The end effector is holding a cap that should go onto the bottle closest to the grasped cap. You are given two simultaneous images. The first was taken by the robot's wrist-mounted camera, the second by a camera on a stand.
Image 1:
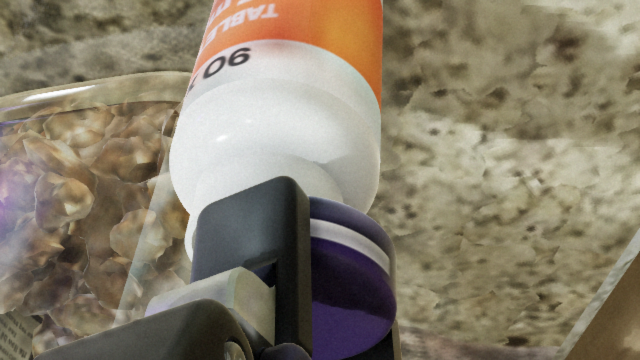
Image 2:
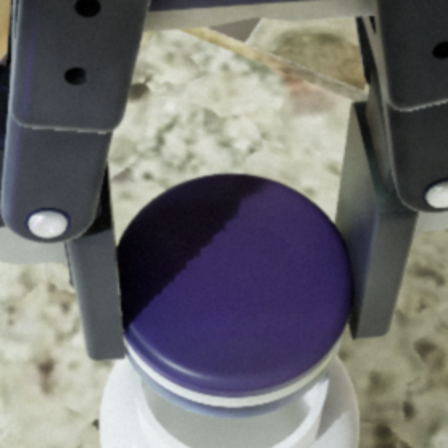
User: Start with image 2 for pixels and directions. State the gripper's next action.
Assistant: Move the cap 10 mm to the near side. Then push it straight on.
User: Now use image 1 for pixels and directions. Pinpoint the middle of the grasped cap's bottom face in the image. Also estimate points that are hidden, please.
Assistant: (302, 255)
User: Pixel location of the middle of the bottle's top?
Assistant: (262, 251)
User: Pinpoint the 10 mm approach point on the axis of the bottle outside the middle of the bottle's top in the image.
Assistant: (256, 288)
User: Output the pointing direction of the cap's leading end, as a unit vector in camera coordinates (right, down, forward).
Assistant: [0.07, -0.73, 0.68]
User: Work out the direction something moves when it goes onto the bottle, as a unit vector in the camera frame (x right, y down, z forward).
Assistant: [0.07, -0.71, 0.70]
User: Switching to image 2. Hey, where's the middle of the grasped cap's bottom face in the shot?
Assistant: (230, 310)
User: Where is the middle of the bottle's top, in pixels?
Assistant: (230, 369)
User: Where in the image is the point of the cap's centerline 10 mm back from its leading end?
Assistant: (232, 284)
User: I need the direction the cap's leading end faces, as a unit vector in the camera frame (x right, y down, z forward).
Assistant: [-0.02, 0.51, 0.86]
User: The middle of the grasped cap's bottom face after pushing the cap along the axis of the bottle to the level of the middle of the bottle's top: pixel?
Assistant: (230, 318)
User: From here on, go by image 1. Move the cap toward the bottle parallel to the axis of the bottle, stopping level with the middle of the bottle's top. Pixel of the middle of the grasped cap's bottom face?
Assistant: (303, 243)
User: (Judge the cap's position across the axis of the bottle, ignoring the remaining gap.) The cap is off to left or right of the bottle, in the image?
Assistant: Right
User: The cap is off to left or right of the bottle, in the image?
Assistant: Right
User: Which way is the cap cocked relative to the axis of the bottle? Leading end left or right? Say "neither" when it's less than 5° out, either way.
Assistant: neither
